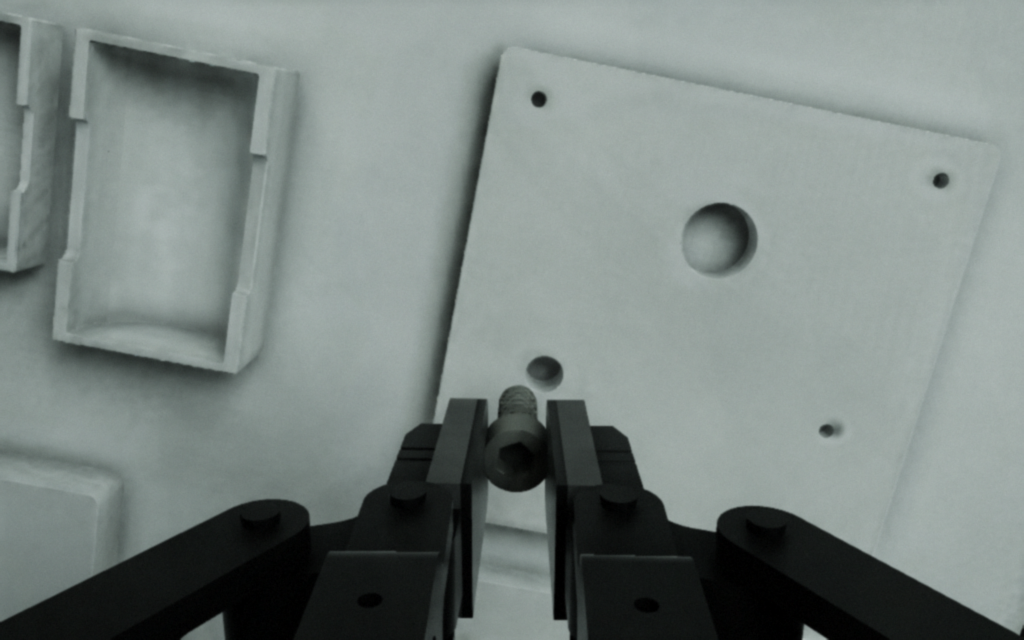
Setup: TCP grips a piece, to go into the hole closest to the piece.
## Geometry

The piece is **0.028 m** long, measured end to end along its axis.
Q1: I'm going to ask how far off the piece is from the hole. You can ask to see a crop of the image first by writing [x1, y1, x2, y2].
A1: [450, 320, 600, 470]
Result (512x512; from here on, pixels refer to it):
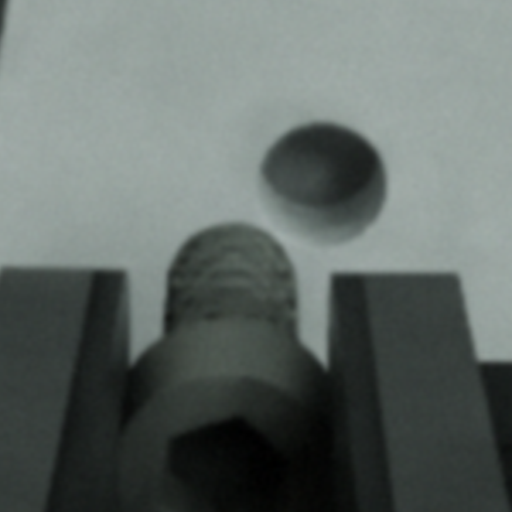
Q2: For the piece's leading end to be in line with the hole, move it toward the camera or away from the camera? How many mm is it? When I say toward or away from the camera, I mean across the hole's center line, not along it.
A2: Away, 1 mm
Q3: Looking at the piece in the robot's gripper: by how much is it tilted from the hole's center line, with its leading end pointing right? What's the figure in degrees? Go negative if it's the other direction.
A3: 1
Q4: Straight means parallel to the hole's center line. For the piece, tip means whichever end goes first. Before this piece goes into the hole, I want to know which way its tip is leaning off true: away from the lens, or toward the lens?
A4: Toward the lens
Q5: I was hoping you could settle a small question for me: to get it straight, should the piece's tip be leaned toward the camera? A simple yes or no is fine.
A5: No
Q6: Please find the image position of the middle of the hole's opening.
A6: [321, 186]
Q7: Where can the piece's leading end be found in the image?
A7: [232, 283]
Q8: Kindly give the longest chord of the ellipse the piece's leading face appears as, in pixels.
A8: 131 px
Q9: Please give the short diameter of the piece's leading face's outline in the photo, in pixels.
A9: 121 px
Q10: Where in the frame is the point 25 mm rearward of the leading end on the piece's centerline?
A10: [226, 460]
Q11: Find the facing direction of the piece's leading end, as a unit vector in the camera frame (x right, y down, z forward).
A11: [0.02, -0.28, 0.96]
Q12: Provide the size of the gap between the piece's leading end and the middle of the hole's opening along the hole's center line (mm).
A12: 21 mm
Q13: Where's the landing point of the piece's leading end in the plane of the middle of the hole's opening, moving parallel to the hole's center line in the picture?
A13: [232, 182]
